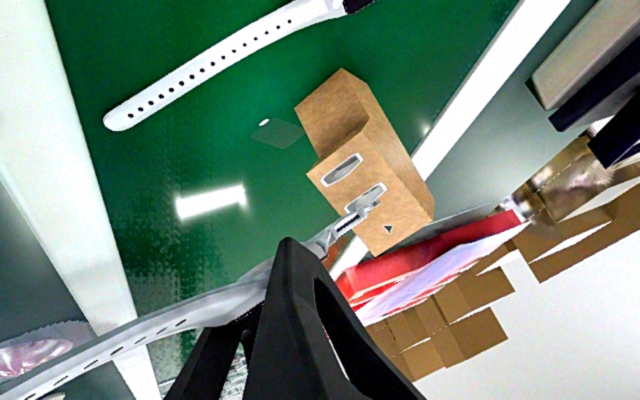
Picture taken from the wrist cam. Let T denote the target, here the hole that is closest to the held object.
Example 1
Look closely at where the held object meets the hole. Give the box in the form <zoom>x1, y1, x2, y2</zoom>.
<zoom>260, 140, 440, 320</zoom>
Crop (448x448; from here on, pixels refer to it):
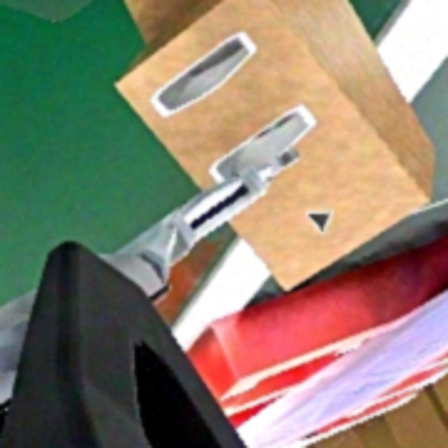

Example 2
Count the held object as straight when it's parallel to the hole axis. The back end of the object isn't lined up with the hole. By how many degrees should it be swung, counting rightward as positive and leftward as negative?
+10°

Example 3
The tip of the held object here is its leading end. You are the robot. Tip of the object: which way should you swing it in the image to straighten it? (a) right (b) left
b

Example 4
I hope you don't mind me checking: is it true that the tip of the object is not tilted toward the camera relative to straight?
Yes

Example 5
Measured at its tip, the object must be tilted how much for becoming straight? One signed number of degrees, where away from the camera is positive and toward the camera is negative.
-12°
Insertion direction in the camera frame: [0.24, -0.36, 0.90]
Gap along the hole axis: 9.9 mm
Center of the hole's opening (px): (263, 149)
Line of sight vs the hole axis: 23°
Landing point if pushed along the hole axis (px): (269, 161)

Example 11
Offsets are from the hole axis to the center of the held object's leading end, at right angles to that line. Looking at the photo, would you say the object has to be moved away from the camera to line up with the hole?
No

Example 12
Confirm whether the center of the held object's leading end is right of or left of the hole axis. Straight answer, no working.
Right

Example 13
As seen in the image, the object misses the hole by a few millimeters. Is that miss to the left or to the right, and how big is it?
To the right, 2.3 mm
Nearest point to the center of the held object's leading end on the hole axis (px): (255, 165)
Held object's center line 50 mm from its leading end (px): (195, 217)
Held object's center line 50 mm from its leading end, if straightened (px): (218, 286)
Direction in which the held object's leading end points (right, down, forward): [0.32, -0.12, 0.94]
